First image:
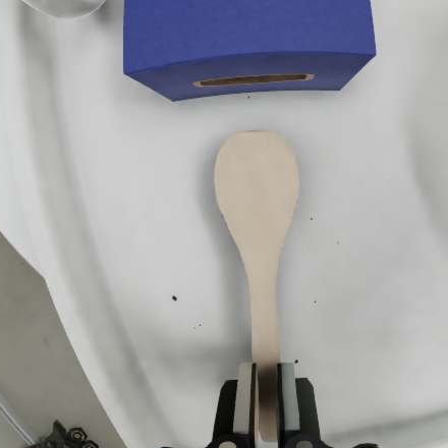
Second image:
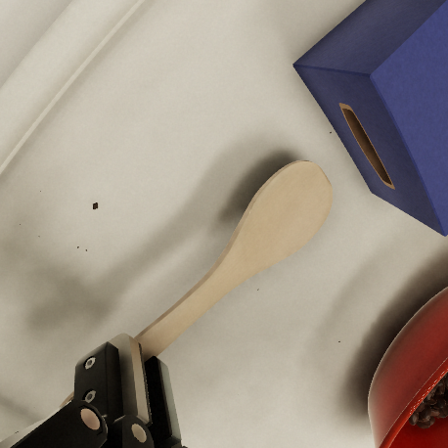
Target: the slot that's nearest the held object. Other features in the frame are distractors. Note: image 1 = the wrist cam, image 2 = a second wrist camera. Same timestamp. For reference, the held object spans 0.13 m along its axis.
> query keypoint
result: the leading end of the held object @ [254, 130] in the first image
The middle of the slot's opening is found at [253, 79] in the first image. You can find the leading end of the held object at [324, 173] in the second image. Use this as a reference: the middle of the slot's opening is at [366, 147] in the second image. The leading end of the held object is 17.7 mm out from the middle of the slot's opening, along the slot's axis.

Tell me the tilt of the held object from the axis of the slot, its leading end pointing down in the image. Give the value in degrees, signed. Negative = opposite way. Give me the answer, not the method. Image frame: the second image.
-4

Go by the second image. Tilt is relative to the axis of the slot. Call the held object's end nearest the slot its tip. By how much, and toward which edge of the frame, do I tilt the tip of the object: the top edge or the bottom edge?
4° toward the bottom edge

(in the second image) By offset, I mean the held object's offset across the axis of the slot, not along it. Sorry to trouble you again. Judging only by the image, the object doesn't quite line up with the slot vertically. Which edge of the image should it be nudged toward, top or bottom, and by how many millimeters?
Bottom, 3.4 mm

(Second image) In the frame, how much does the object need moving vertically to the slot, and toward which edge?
3.4 mm, toward the bottom edge

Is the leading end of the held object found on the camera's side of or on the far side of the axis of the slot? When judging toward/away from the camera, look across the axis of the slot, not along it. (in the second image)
Far side

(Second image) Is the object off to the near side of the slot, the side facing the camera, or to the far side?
far

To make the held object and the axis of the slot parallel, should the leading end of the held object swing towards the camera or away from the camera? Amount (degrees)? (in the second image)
6° towards

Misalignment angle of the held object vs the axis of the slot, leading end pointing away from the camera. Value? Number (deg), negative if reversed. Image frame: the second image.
+6
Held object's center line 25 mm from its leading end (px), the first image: [257, 199]
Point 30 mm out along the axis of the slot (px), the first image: [258, 163]
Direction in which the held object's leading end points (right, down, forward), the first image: [-0.05, -0.96, -0.27]
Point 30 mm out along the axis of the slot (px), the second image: [307, 203]
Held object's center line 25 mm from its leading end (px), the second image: [277, 223]
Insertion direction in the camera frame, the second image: [0.75, -0.66, -0.11]
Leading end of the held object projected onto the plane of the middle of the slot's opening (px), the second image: [358, 142]
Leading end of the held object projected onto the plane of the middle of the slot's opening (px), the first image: [251, 83]
